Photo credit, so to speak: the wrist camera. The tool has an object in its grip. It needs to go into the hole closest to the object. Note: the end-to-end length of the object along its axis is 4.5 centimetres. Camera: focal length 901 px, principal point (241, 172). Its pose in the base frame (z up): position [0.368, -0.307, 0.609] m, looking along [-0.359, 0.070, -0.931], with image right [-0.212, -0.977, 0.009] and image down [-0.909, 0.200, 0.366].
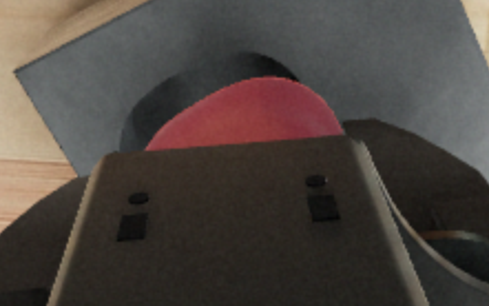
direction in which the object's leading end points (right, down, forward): [-0.01, -0.37, 0.93]
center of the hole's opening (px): (224, 150)
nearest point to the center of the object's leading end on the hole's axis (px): (223, 182)

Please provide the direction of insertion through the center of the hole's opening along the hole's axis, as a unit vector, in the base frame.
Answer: [0.00, 0.00, -1.00]
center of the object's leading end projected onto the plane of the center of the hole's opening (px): (247, 150)

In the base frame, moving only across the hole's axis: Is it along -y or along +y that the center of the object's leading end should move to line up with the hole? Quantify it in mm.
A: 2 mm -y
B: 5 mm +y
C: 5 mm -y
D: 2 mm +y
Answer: B
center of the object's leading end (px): (249, 181)

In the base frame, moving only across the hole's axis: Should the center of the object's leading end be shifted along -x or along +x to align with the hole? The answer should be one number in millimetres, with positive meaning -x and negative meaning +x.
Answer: -1
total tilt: 0°
